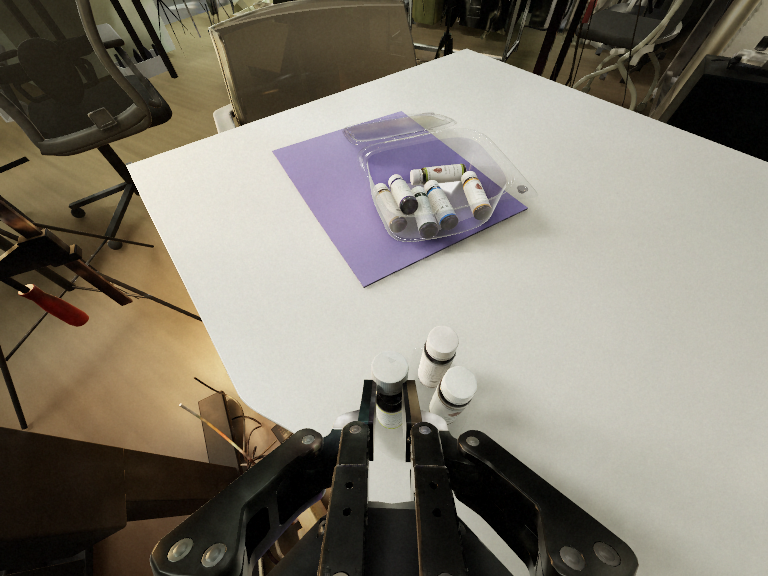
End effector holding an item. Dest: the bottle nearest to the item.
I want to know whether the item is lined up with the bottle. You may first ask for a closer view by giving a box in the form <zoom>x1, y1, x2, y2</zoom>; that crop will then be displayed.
<zoom>350, 340, 450, 440</zoom>
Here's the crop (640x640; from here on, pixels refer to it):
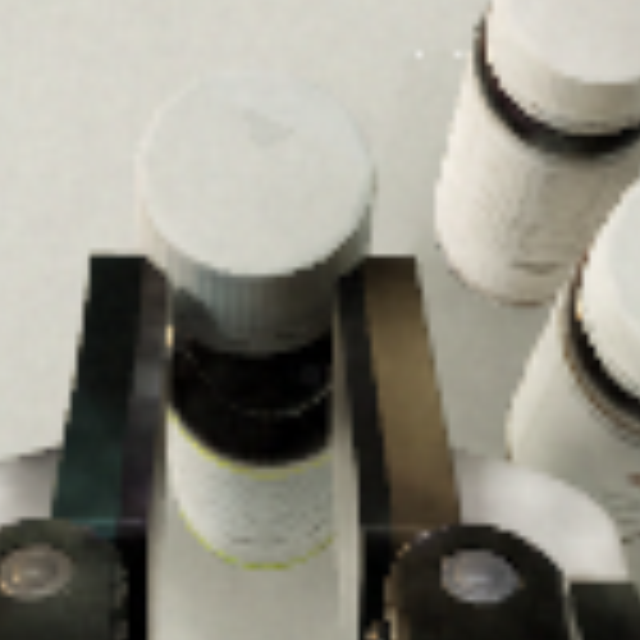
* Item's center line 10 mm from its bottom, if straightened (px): (252, 209)
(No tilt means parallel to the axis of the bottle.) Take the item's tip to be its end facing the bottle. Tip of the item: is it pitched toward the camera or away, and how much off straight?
Toward, 11°
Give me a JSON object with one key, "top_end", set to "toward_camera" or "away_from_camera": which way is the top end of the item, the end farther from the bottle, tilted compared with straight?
{"top_end": "away_from_camera"}
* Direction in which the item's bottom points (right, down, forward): [-0.01, 0.72, 0.69]
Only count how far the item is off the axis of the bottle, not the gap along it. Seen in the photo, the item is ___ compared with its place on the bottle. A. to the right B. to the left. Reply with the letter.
B
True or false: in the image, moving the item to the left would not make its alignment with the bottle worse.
False
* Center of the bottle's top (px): (268, 323)
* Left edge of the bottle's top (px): (188, 321)
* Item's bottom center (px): (251, 245)
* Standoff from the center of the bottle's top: 22.1 mm
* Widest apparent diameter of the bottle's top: 162 px
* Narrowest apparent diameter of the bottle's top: 157 px
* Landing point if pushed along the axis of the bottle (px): (251, 315)
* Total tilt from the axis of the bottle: 11 degrees
